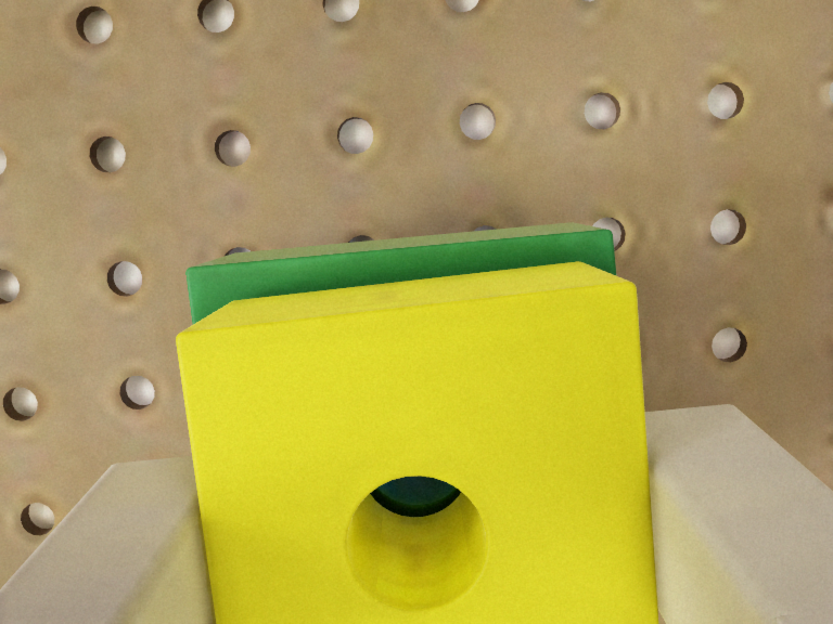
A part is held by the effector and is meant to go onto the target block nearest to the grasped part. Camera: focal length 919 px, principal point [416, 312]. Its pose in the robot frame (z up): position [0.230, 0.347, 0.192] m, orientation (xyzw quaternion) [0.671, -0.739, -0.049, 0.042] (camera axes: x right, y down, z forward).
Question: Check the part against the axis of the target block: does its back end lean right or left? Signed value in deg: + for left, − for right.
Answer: -1
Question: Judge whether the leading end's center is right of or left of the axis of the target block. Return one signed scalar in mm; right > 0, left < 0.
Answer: 0
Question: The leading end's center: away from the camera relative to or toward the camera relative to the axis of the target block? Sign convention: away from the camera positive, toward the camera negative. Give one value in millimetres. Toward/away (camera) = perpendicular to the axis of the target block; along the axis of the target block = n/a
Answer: 0
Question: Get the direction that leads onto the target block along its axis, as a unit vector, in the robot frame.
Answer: [0.00, 0.00, -1.00]
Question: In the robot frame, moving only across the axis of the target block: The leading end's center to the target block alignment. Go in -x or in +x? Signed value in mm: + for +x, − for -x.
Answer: 0
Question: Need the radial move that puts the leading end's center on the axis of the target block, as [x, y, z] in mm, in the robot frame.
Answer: [0.0, 0.4, 0.0]
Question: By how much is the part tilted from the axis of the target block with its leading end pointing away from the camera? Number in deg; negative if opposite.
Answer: 0
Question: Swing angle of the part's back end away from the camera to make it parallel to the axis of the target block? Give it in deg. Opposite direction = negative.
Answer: 0
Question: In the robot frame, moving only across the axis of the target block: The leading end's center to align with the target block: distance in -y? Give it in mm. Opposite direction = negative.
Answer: 0
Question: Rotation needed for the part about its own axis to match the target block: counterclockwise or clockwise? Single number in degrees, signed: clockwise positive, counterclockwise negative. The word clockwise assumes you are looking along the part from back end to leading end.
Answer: 1
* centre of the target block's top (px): [423, 461]
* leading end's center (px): [426, 463]
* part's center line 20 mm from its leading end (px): [429, 512]
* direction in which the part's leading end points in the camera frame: [-0.01, -0.13, 0.99]
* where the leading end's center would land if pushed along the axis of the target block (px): [426, 461]
